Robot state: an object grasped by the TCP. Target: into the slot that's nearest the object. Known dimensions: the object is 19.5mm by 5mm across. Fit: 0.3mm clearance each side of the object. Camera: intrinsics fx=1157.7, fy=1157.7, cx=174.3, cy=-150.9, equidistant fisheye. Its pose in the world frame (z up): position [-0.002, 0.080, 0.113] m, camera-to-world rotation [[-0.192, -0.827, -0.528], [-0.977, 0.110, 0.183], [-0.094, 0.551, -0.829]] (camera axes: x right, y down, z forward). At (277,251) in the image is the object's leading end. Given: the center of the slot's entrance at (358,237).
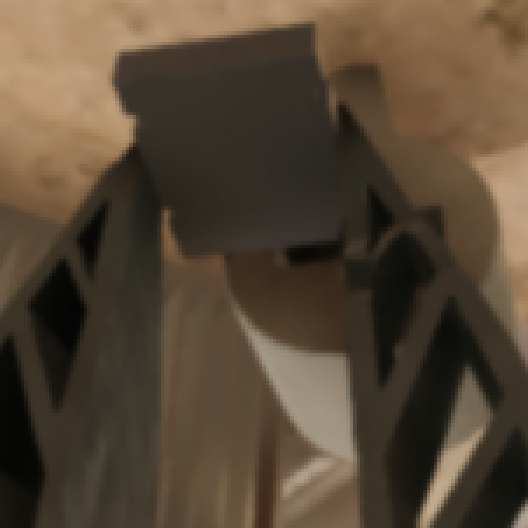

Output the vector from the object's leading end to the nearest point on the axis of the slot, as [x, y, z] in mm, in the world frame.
[0.8, -7.3, -7.2]

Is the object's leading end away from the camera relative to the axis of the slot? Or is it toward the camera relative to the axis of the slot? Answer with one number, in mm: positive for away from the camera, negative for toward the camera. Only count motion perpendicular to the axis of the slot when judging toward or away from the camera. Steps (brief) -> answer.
Leading end at (277,251), slot at (358,237)
Gap along the axis ≈ 8.7 mm
Pushed straight in, it lands at (295,295)
Its miss has a component of 32.7 px toward the camera
Scale that way ≈ 6.72 px/mm
Offset = 32.7 / 6.72 = 4.9 mm
Final answer: -4.9

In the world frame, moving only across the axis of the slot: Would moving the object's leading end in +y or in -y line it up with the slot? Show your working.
Move right ≈ 9.1 mm, along [0.11, -0.95, -0.28]
Move away from the camera ≈ 4.9 mm, along [-0.03, 0.28, -0.96]
y: 9.1 × -0.95 + 4.9 × 0.28 = -7.3 mm
Final answer: -y

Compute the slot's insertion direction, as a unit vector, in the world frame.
[-0.99, -0.11, 0.00]

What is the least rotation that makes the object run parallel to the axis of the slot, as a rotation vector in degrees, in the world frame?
[1, -5, 2]

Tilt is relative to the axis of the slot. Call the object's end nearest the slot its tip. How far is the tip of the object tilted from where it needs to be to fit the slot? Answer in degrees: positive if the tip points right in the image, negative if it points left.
-3°

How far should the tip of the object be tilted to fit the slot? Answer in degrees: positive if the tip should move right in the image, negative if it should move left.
+3°

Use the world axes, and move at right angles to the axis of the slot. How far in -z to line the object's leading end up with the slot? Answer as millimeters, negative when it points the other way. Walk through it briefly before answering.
Move right ≈ 9.1 mm, along [0.11, -0.95, -0.28]
Move away from the camera ≈ 4.9 mm, along [-0.03, 0.28, -0.96]
z: 9.1 × -0.28 + 4.9 × -0.96 = -7.3 mm
Final answer: 7.3

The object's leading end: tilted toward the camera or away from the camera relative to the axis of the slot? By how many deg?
Toward, 5 degrees

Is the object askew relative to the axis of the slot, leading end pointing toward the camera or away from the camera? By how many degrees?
Toward, 5 degrees

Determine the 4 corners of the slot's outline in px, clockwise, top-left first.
(275,230), (441,205), (445,242), (274,267)

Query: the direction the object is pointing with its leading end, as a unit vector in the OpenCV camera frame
[0.26, 0.86, 0.43]

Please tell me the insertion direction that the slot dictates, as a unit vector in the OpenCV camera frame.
[0.30, 0.81, 0.50]

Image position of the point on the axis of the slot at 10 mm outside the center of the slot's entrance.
(340,184)
